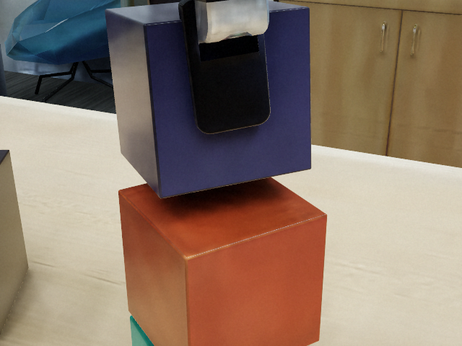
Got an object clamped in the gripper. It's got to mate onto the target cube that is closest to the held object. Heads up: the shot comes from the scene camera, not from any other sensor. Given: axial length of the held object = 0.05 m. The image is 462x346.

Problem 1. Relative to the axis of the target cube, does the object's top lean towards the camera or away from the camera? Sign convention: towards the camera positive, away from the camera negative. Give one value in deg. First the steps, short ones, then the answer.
If it were straight, the object would be seen about 66° from end-on
It's seen about 71° from end-on
Its top leans 71 - 66 = 5° away from the camera, so its leading end points towards the camera
Answer: -5

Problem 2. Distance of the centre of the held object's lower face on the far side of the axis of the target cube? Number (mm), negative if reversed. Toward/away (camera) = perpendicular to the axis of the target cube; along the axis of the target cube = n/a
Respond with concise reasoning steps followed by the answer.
Leading end at (210, 161), target cube at (219, 201)
Gap along the axis ≈ 8.6 mm
Pushed straight on, it lands at (211, 184)
Its miss has a component of 16.7 px away from the camera
Scale that way ≈ 1.37 px/mm
Offset = 16.7 / 1.37 = 12.2 mm
Answer: 12.2

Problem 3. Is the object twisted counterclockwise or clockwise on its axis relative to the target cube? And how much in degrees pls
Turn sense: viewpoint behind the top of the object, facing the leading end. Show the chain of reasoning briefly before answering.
Across its leading end, its midline runs from (138, 174) to (278, 149)
Matched to the target cube, that would run from (142, 177) to (273, 146)
So it's rolled about 8° clockwise
Answer: 8° clockwise

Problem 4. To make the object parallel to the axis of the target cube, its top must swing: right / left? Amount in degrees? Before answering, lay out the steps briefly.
Leading end at (210, 161)
30 mm back along its center line: (204, 72)
If it were straight, that would be at (209, 74)
The difference has a component of 4.7 px left
At about 3.16 px/mm, that's 4.7 / 3.16 = 1.5 mm
Its top leans asin(1.5 / 30) = 3° that way, so its leading end points right
Answer: 3° right

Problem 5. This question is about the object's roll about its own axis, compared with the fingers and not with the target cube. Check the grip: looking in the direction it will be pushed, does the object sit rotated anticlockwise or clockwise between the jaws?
It sits rotated anticlockwise between the jaws.

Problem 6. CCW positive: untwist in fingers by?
-6°

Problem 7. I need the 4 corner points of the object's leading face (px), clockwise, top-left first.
(120, 153), (249, 132), (312, 169), (160, 199)

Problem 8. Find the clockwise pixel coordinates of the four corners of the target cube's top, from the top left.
(116, 189), (244, 157), (329, 214), (184, 259)

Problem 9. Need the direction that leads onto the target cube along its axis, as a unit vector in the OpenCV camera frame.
[0.00, 0.90, 0.43]

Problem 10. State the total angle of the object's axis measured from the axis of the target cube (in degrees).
6
